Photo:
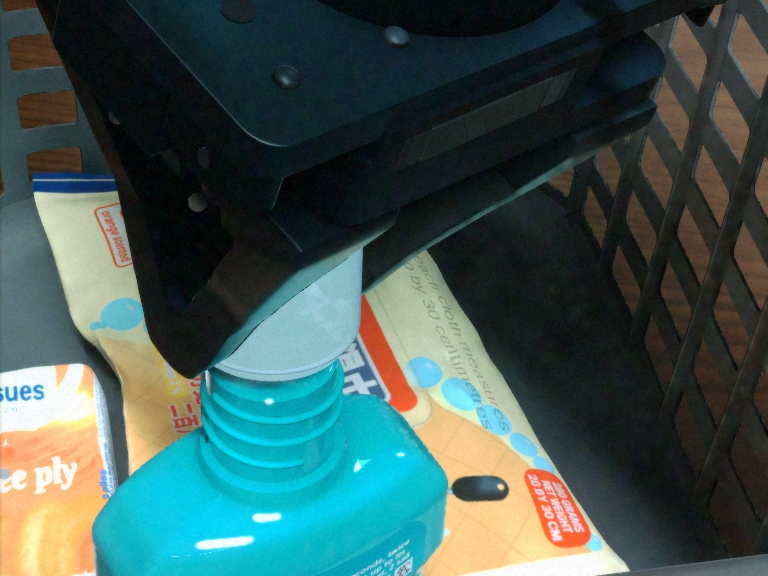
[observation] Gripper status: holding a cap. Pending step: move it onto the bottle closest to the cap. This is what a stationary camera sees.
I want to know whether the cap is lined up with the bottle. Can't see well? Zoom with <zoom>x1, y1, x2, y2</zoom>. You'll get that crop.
<zoom>170, 210, 430, 470</zoom>
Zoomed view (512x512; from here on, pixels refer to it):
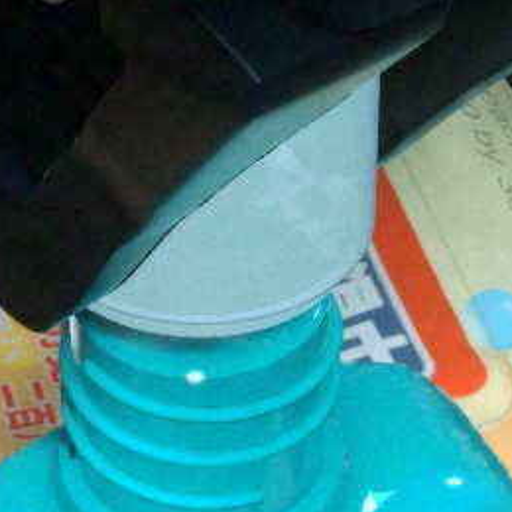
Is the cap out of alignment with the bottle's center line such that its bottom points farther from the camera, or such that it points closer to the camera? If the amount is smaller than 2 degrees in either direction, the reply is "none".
closer
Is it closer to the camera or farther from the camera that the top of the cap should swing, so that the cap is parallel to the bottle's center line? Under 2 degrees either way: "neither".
closer
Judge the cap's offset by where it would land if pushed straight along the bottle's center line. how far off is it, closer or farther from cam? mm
closer, 2.6 mm
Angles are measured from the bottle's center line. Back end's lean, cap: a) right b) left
a
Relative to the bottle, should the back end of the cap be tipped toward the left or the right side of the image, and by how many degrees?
Toward the left side, 2 degrees
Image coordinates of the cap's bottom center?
[196, 240]
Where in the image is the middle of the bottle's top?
[200, 277]
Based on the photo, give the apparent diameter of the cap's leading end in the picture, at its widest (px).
307 px
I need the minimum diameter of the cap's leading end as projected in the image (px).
186 px
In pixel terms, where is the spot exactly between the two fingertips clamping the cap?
[174, 194]
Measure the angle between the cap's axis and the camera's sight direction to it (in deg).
53 degrees
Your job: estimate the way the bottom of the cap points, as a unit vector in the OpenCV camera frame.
[-0.06, 0.81, 0.58]
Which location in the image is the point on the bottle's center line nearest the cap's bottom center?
[199, 222]
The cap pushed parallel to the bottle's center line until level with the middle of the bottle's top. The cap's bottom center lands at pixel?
[197, 295]
